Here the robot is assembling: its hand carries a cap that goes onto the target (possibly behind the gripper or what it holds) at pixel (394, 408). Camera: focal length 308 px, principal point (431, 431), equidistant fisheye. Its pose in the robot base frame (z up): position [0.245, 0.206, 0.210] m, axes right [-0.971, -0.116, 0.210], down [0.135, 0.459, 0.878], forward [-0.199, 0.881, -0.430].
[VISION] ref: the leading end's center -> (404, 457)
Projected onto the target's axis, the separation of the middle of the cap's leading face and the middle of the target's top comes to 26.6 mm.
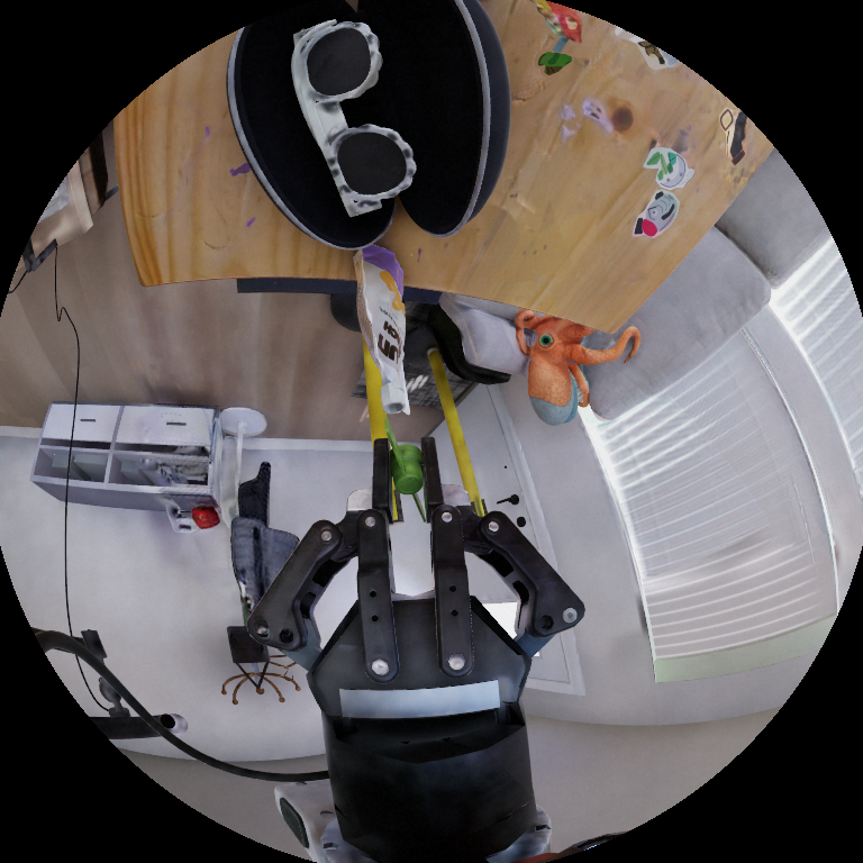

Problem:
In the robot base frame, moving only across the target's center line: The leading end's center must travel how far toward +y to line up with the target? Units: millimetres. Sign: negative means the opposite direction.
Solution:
-5

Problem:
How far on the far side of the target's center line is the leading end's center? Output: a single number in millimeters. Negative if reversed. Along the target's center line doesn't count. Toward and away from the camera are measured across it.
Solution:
5

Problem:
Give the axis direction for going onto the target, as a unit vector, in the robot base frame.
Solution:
[0.00, 0.00, -1.00]

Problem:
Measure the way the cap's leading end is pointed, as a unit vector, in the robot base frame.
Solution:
[-0.06, 0.42, -0.90]

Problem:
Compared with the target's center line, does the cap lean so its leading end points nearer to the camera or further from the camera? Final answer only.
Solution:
Further

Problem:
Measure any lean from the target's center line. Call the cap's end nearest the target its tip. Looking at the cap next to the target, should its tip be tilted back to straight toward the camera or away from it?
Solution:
Its tip should be tilted back toward the camera.

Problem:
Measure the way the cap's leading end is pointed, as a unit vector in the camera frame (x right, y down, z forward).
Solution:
[-0.18, -0.61, 0.77]

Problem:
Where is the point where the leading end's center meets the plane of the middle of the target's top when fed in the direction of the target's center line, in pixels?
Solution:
(396, 412)

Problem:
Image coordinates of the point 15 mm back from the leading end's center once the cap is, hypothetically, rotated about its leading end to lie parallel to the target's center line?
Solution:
(410, 485)
